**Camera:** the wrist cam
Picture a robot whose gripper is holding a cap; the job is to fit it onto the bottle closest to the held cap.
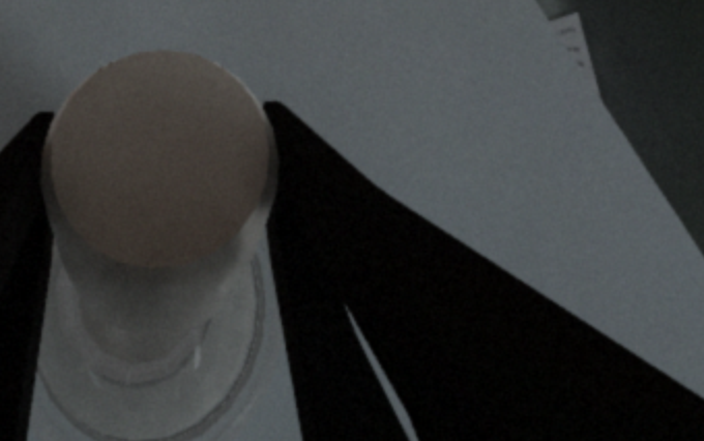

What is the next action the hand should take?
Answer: Swing the cap's rear end 13° toward the bottom of the picture, pivoting on its leading end. Shift the cap 5.3 mm to the left and 11.4 mm toward the bottom of the picture. Then push it straight on.
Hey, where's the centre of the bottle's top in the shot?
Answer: [133, 291]
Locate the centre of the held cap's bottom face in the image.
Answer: [158, 217]
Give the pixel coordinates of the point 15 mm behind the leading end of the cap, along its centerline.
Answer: [158, 186]
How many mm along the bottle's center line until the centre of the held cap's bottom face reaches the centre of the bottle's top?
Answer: Unclear from nearly end-on: about 21 to 37 mm. A side view would help.
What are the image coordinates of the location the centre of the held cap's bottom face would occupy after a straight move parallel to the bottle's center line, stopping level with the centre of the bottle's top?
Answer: [158, 231]
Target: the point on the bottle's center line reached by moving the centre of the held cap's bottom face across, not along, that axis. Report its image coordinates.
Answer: [128, 288]
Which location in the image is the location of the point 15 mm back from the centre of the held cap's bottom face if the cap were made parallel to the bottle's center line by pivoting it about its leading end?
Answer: [157, 206]
